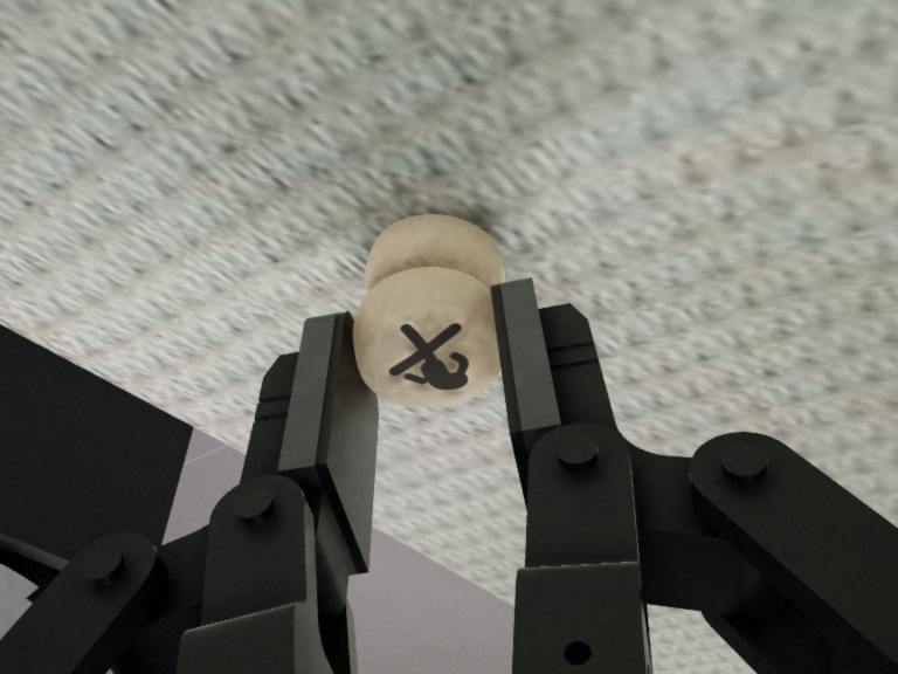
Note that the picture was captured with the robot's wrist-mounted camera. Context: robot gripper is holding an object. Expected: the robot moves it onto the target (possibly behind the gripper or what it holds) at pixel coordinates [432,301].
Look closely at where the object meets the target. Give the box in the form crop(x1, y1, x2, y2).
crop(270, 120, 570, 420)
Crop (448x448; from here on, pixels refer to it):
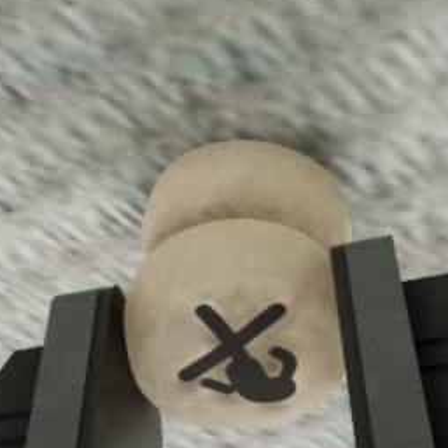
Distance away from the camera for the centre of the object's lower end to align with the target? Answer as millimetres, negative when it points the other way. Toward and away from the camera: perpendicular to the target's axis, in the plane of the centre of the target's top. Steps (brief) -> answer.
Leading end at (236, 293), target at (243, 271)
Gap along the axis ≈ 8.0 mm
Pushed straight on, it lands at (242, 239)
Its miss has a component of 31.9 px closer to the camera
Scale that way ≈ 5.48 px/mm
Offset = 31.9 / 5.48 = 5.8 mm
Answer: +5.8
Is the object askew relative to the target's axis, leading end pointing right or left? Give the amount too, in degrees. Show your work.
Leading end at (236, 293)
10 mm back along its center line: (240, 358)
If it were straight, that would be at (228, 366)
The difference has a component of 11.0 px right
At about 9.34 px/mm, that's 11.0 / 9.34 = 1.2 mm
Its rear end leans asin(1.2 / 10) = 7° that way, so its leading end points left
Answer: Left, 7°
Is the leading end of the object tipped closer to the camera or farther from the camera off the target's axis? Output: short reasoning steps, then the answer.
If it were straight, the object would be seen about 52° from end-on
It's seen about 44° from end-on
Its rear end leans 52 - 44 = 8° closer to the camera, so its leading end points farther from the camera
Answer: Farther
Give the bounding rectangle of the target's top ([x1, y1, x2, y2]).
[145, 204, 341, 331]
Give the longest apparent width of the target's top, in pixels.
198 px
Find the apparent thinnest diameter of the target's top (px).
126 px
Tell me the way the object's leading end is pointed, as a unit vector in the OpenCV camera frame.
[-0.06, -0.71, 0.70]
